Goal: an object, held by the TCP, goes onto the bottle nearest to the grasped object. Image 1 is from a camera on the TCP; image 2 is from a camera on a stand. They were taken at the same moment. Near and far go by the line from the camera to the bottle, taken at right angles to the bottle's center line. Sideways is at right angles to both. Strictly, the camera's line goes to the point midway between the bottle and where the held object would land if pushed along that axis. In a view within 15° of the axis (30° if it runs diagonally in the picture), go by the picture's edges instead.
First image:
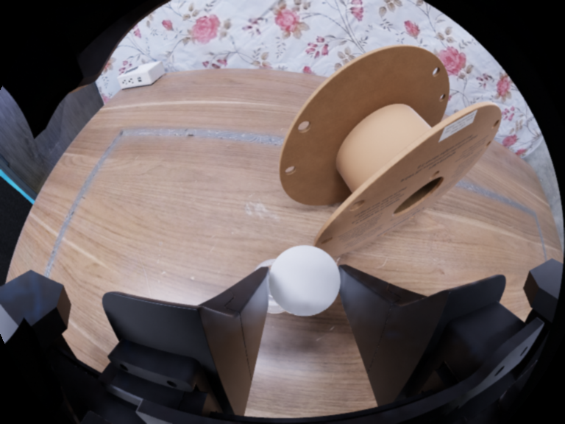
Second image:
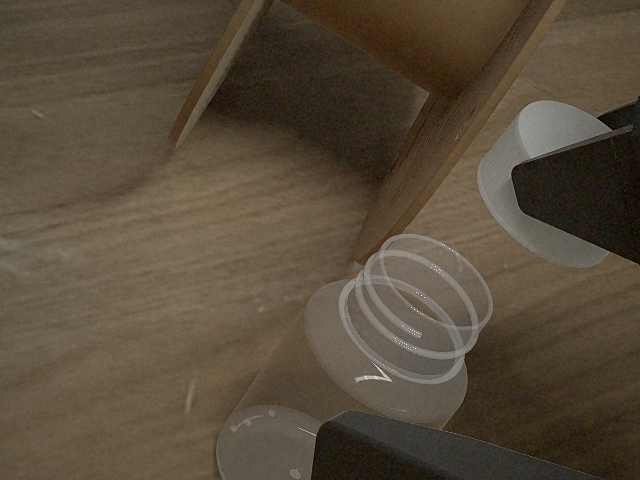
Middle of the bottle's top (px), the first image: (274, 279)
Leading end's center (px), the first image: (301, 283)
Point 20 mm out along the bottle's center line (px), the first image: (274, 274)
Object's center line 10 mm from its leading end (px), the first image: (303, 281)
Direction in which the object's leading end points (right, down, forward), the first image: [-0.01, 0.44, 0.90]
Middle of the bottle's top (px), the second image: (437, 280)
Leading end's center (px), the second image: (543, 208)
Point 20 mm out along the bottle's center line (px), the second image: (480, 221)
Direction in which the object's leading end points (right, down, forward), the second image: [-0.47, 0.65, 0.60]
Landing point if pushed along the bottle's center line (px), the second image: (490, 278)
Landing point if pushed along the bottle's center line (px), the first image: (297, 289)

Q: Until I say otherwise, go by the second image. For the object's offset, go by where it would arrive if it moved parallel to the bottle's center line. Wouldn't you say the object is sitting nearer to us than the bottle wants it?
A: No

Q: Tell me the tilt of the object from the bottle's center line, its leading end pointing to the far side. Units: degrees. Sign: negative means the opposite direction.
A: 1

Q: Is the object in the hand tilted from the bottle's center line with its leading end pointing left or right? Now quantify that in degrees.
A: 2° left

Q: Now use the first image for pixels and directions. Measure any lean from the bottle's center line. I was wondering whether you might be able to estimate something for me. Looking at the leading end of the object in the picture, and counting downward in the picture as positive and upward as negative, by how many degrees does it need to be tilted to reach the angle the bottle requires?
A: +2°
